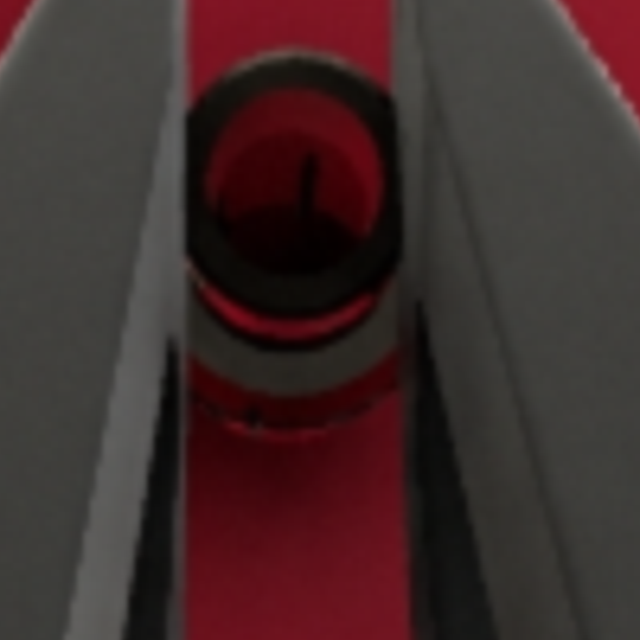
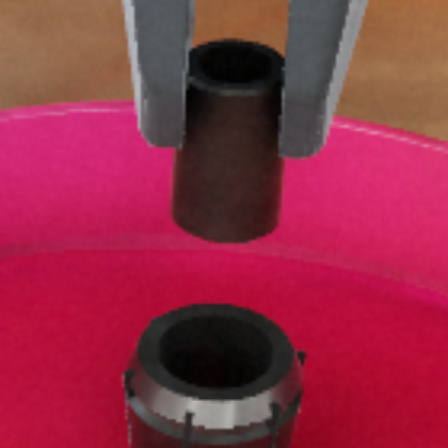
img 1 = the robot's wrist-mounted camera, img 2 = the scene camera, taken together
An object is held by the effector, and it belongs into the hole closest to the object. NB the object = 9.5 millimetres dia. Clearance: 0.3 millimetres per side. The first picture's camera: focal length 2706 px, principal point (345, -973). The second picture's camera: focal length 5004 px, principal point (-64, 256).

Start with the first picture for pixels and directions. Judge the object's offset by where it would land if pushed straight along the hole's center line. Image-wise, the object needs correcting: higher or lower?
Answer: Higher

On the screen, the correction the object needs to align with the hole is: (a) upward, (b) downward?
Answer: (a) upward

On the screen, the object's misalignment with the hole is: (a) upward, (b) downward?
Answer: (b) downward

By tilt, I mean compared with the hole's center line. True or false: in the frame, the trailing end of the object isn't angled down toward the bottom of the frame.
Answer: False
